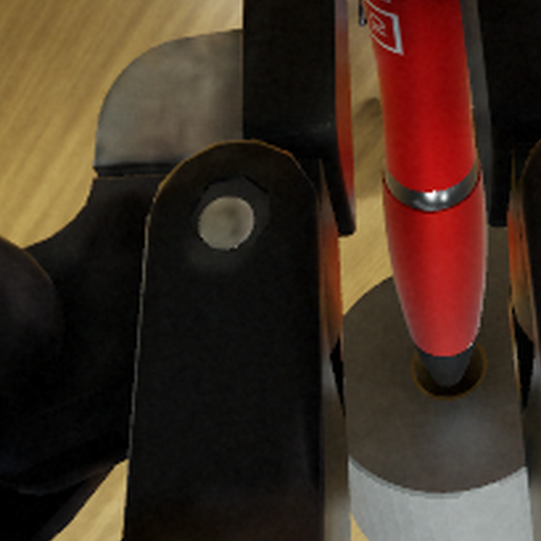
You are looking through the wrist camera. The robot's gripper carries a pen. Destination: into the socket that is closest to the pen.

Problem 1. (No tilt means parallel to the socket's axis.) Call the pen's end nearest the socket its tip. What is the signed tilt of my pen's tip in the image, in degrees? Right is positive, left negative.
-3°
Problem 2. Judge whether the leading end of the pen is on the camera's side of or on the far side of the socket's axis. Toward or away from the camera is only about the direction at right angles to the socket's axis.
Camera's side
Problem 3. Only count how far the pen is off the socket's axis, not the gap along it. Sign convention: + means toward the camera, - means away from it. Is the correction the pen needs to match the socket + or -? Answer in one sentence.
The correction is -.
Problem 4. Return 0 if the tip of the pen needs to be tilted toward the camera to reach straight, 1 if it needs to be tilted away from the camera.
0
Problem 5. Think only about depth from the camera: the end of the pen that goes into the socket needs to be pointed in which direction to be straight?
Toward the camera
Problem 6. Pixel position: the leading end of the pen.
(447, 373)
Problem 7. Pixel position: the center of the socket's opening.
(448, 365)
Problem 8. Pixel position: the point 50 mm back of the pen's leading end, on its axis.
(431, 176)
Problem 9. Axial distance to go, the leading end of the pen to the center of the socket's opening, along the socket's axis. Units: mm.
4.6 mm
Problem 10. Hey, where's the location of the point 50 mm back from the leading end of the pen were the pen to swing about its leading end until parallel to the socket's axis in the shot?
(405, 139)
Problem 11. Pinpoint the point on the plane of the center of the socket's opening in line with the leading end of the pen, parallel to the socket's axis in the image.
(451, 392)
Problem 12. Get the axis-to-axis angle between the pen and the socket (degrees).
8°
